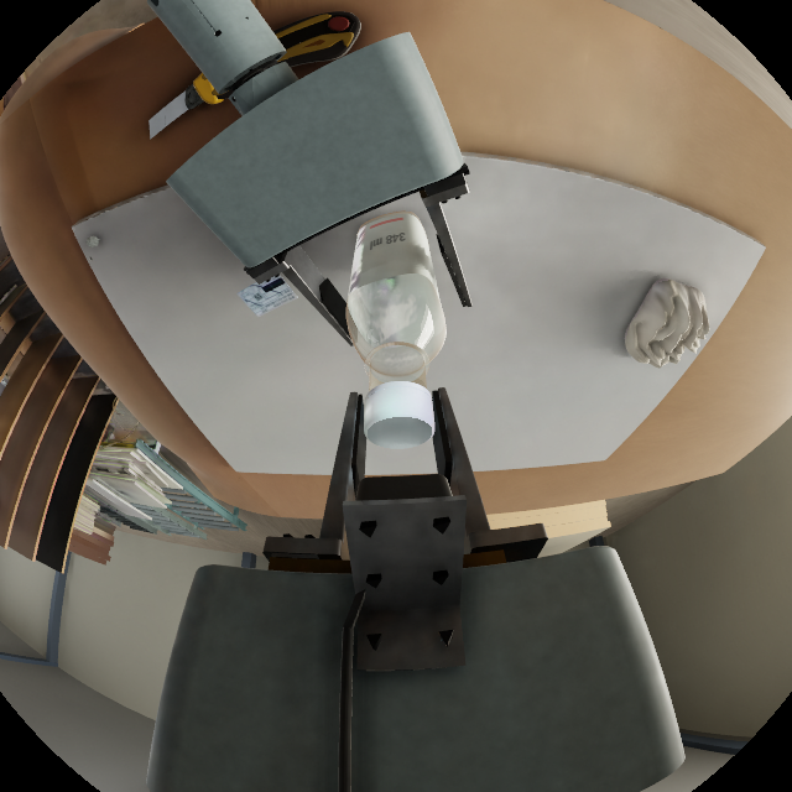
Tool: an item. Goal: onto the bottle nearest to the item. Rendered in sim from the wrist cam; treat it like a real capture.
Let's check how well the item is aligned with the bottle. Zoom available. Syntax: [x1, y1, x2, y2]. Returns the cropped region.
[350, 340, 480, 470]
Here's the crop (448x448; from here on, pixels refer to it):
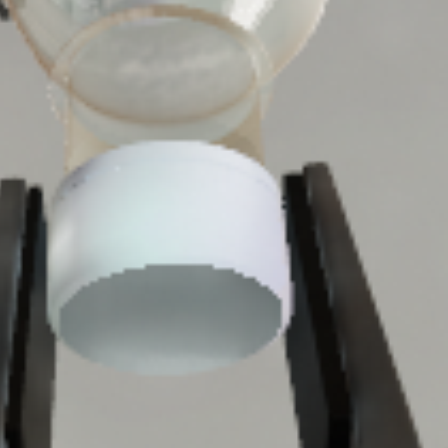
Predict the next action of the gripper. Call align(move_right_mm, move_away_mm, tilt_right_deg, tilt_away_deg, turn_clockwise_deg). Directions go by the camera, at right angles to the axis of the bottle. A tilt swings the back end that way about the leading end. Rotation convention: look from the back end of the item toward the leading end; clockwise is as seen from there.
align(0.0, 0.1, -1, -1, 0)
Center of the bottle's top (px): [165, 179]
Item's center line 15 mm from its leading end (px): [169, 292]
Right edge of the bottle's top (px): [265, 176]
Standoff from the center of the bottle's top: 0.7 cm
